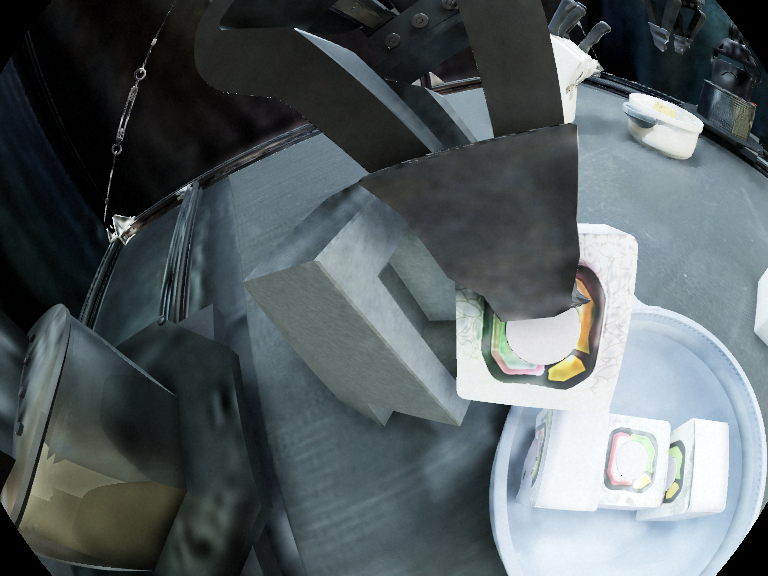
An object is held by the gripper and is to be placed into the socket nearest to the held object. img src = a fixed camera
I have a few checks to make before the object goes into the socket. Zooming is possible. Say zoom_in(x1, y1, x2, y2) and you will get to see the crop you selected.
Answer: zoom_in(310, 150, 670, 510)
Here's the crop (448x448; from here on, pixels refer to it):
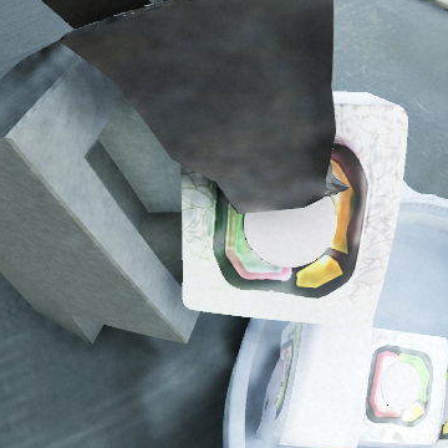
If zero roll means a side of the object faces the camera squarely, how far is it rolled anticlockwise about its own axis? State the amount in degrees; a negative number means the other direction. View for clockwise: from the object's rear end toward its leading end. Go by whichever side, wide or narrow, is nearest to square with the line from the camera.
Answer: +20
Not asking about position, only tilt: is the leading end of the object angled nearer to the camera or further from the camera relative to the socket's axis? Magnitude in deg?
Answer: 17 degrees nearer
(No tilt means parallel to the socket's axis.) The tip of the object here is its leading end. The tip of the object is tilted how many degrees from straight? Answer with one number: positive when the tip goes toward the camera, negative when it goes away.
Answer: +17°
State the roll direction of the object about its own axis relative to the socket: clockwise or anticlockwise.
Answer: Clockwise
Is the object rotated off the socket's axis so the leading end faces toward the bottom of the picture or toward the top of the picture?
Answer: Up
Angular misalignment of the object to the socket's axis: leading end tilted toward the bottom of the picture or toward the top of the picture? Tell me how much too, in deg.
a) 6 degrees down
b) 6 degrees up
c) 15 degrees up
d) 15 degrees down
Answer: b
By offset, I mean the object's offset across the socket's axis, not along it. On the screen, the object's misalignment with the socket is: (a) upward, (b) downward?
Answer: (b) downward
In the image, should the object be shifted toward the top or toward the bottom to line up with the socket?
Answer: Toward the top
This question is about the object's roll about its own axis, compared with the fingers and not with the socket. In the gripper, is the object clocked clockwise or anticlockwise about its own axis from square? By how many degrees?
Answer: 6 degrees clockwise
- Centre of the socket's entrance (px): x=166, y=190
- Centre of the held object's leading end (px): x=196, y=195
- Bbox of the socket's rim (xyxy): [82, 74, 217, 293]
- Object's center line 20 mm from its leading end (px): x=297, y=201
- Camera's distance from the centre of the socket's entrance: 7.8 cm
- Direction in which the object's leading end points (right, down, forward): [-0.88, -0.03, 0.48]
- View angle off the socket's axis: 56 degrees
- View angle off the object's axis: 77 degrees
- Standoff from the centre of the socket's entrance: 6.4 mm
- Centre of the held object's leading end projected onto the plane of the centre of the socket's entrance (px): x=169, y=197
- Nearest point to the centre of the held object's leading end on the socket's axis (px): x=193, y=188
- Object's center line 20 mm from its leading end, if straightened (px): x=293, y=190
